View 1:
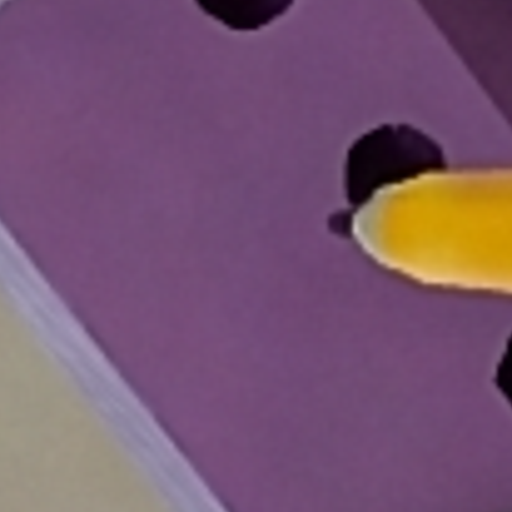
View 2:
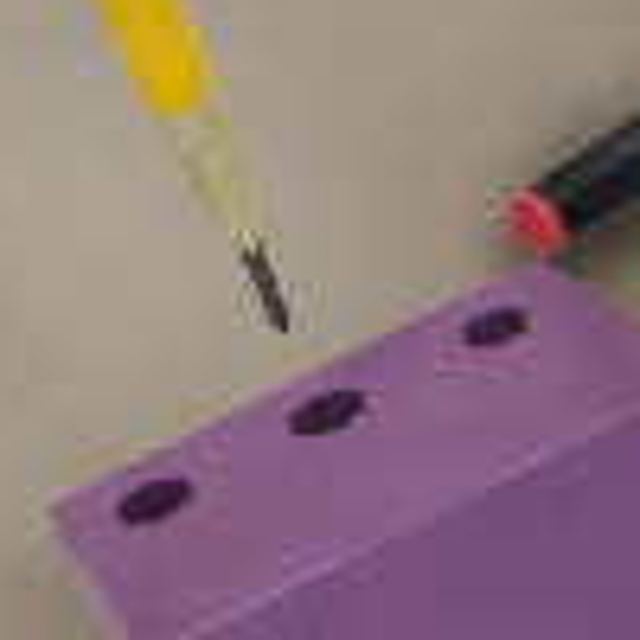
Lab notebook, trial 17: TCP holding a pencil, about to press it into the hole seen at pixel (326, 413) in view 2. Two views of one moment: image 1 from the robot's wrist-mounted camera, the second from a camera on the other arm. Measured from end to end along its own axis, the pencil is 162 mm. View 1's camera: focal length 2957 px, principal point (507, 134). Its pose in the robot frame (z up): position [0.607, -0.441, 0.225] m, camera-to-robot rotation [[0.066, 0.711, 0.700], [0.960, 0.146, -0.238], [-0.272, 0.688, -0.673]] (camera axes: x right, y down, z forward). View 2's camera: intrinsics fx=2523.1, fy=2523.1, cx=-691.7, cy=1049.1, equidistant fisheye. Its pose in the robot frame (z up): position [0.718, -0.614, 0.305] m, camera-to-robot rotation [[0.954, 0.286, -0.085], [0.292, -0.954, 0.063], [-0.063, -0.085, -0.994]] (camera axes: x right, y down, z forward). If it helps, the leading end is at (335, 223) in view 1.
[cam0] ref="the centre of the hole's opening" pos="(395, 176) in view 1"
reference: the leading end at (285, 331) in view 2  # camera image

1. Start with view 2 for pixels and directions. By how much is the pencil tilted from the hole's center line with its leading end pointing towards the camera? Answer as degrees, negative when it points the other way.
1.2
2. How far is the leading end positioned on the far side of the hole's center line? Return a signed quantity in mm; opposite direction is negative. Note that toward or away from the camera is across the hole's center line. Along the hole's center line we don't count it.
-9.1
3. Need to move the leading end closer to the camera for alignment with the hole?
No
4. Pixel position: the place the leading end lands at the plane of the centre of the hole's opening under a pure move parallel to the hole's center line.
(336, 453)
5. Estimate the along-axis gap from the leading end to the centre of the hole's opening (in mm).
14.4 mm
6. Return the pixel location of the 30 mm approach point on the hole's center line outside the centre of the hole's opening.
(216, 160)
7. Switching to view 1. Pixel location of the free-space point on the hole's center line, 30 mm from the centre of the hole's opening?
(497, 175)
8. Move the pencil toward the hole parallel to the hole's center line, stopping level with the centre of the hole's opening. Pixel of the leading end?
(295, 221)
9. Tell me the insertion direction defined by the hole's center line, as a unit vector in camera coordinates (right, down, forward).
[-0.28, 0.02, 0.96]
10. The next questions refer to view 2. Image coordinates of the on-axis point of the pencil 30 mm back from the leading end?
(166, 58)
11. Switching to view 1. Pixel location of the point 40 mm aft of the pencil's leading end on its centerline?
(491, 230)
